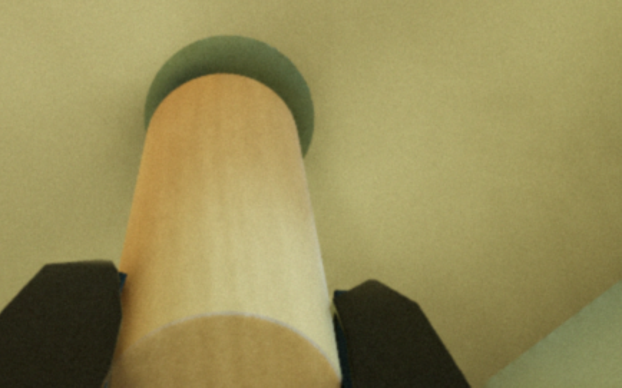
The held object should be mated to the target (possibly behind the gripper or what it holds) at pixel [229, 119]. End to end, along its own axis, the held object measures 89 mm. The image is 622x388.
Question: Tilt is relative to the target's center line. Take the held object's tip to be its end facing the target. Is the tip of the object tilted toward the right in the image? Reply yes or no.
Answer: no
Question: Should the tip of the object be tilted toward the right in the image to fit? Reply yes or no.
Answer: yes
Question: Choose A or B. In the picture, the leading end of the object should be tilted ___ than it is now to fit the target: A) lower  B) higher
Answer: A
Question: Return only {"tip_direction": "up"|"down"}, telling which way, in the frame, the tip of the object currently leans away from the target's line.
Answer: {"tip_direction": "up"}
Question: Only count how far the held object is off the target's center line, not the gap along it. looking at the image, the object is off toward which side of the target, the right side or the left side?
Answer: the left side
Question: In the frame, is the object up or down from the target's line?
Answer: It's down from the line in the frame.
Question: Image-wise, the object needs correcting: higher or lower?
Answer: Higher
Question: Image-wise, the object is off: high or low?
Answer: Low
